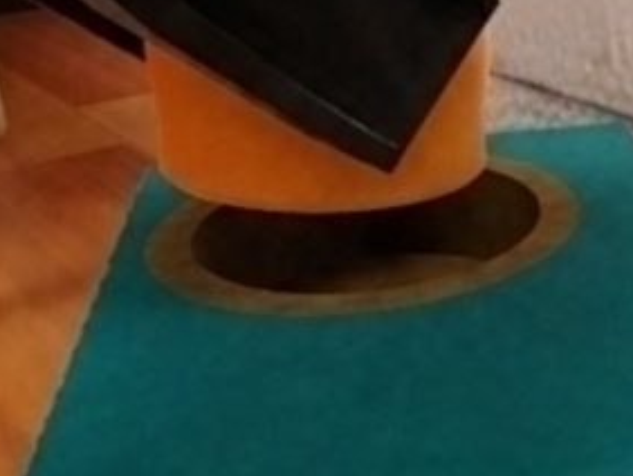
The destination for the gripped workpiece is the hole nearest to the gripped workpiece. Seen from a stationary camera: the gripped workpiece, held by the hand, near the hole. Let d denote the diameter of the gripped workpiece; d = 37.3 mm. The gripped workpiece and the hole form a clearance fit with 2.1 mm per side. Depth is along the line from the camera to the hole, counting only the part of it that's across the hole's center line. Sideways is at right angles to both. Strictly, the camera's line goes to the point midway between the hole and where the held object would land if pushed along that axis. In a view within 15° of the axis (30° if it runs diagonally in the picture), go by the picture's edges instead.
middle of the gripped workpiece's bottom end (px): [330, 163]
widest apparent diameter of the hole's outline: 351 px
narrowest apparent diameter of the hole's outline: 128 px
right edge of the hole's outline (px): [538, 198]
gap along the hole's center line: 8.0 mm
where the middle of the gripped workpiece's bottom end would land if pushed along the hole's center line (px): [339, 223]
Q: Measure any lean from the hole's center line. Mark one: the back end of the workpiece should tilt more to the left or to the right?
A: left
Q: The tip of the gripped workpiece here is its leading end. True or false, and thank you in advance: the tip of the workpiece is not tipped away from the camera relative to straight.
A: True
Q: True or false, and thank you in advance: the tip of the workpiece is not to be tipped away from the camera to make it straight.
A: False
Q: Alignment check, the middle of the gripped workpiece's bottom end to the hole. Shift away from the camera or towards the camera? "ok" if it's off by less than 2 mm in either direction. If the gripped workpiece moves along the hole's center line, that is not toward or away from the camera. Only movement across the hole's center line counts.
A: ok
